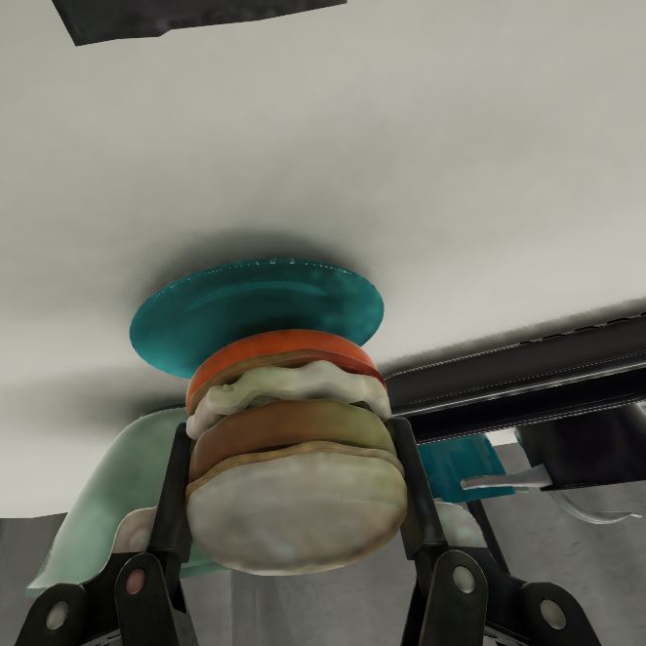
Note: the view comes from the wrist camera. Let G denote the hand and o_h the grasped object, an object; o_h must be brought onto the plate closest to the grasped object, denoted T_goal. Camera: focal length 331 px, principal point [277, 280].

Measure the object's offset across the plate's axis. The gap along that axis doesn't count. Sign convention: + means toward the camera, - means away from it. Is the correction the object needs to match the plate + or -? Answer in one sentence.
The correction is +.

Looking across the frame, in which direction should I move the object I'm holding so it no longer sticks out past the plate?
To the left.

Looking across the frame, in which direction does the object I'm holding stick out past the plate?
To the right.

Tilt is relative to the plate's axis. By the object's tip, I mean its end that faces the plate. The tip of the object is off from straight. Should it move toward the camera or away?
toward
